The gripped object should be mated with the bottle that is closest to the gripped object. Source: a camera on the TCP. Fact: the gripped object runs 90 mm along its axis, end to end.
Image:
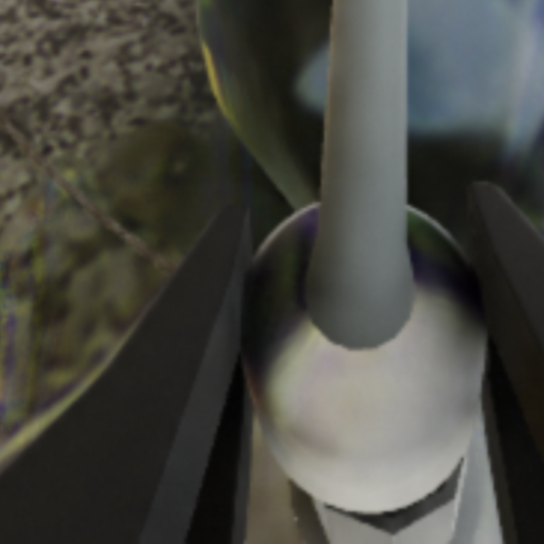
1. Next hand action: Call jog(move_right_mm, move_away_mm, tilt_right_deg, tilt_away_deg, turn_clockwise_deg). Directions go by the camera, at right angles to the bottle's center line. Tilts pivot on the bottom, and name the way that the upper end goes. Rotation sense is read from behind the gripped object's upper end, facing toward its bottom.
jog(1.8, -2.5, 0, 3, 0)
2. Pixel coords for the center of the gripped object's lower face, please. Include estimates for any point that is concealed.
(365, 379)
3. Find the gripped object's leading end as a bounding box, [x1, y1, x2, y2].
[254, 267, 478, 513]
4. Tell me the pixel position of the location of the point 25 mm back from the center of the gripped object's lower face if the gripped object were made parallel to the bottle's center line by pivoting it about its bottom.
(358, 270)
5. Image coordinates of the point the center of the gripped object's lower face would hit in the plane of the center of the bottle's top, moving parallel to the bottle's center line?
(367, 407)
